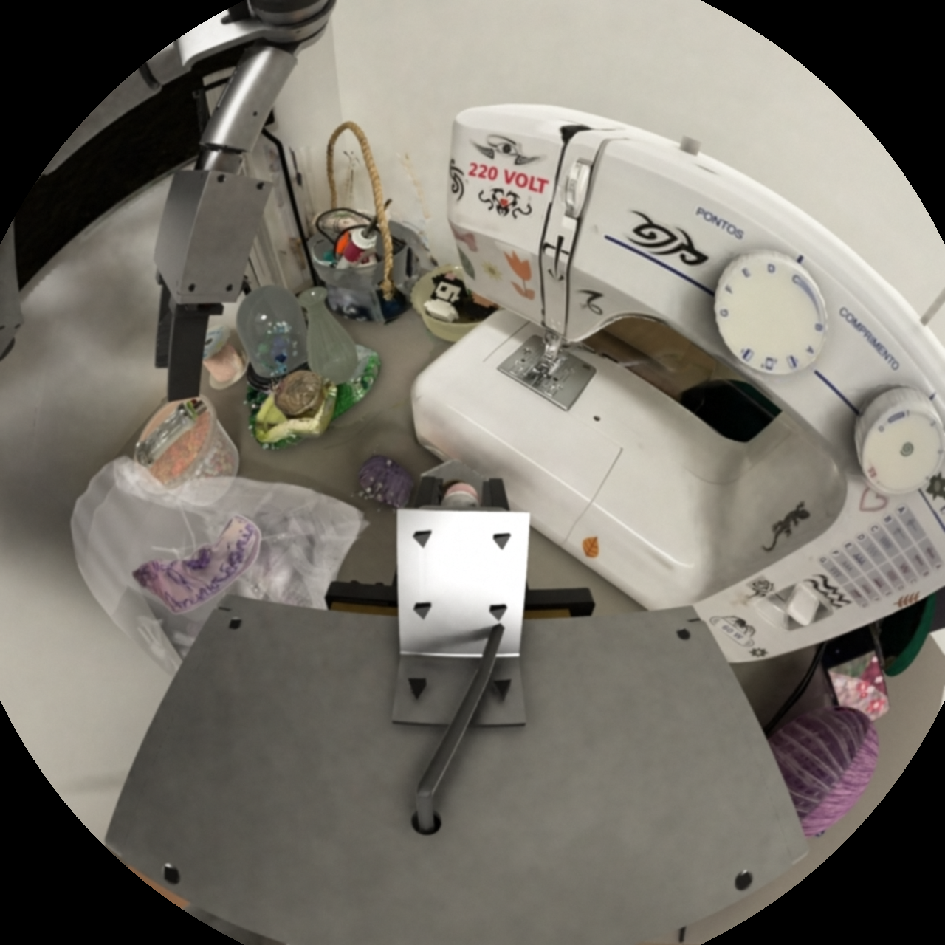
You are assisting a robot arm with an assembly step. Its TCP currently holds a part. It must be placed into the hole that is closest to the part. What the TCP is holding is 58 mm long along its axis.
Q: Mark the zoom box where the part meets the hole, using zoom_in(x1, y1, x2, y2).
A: zoom_in(410, 440, 510, 540)
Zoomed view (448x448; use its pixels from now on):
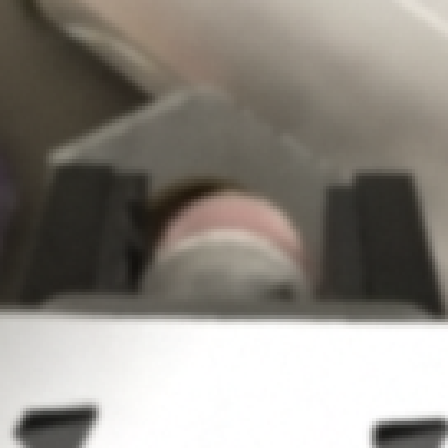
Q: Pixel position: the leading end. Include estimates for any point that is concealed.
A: x=228, y=269
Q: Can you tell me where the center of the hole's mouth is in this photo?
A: x=201, y=260
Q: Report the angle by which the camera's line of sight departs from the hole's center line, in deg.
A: 9.3°
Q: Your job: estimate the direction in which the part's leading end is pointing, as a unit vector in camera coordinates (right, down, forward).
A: [-0.03, -0.04, 1.00]
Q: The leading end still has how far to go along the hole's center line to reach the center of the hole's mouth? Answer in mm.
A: Unclear from nearly end-on: roughly 15 to 41 mm. A look from the side would help.
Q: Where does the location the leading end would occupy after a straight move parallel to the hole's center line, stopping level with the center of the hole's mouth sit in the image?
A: x=201, y=250
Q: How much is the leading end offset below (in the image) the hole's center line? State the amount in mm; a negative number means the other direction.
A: -2
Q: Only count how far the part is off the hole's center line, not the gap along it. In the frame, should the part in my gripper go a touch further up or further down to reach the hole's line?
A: down
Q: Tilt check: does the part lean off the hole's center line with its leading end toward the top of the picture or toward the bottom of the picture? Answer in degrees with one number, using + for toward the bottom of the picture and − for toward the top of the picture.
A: -0.4
